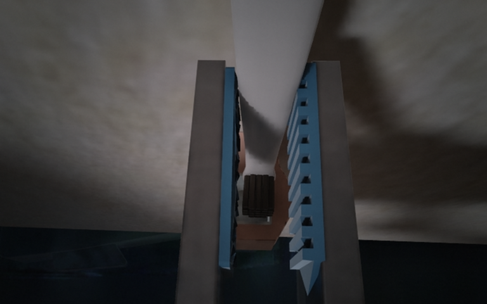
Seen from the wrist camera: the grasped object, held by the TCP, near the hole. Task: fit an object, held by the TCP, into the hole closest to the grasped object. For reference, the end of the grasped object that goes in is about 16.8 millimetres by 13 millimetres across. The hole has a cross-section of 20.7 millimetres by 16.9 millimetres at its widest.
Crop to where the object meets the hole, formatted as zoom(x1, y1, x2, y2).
zoom(200, 130, 340, 270)
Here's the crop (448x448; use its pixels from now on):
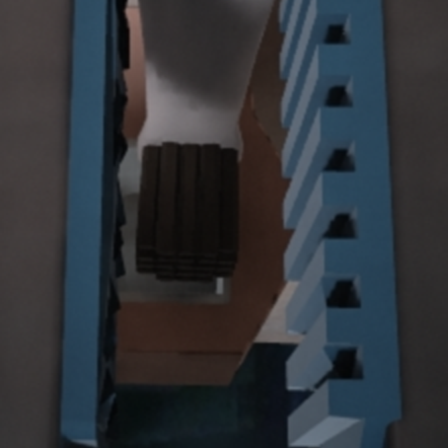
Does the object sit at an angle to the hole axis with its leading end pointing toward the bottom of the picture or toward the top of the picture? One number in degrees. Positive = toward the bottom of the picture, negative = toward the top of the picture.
0.5
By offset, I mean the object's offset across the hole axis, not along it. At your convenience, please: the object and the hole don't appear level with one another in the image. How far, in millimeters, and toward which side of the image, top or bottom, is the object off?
Toward the bottom, 3 mm
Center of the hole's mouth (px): [166, 218]
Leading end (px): [185, 220]
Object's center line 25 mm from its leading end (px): [190, 172]
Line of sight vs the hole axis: 12.0°
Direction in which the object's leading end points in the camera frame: [0.01, 0.32, 0.95]
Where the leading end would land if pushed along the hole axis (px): [184, 239]
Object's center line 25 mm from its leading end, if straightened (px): [188, 174]
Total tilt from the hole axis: 0.7°
